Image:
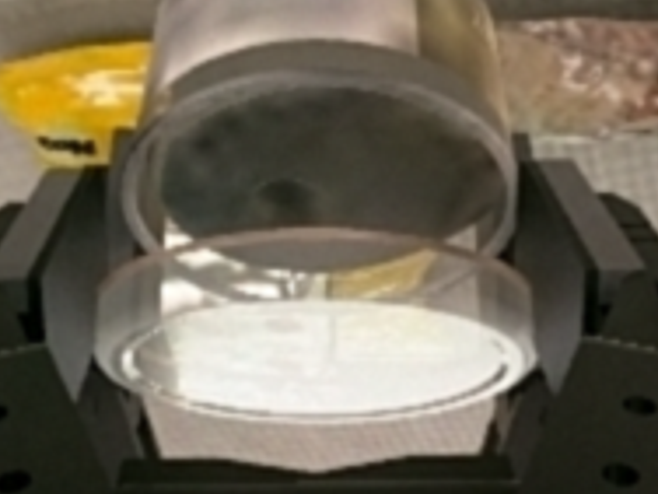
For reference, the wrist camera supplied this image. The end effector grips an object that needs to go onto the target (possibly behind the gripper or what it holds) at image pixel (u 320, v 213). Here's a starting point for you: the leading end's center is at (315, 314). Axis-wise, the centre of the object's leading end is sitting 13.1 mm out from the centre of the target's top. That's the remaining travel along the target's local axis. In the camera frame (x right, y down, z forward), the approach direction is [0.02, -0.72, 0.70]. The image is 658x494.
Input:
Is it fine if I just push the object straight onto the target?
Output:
Not yet. Tilt the object's rear end 12 deg closer to the camera, pivoting on its leading end. Move the object 0.6 mm right and 6.4 mm closer to the camera. Then guide it straight on.
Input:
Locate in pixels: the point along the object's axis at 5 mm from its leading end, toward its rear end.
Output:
(315, 349)
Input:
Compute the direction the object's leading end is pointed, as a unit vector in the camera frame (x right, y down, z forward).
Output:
[0.01, -0.85, 0.53]
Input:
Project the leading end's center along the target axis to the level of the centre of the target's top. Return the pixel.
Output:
(316, 238)
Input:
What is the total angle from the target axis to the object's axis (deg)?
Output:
12
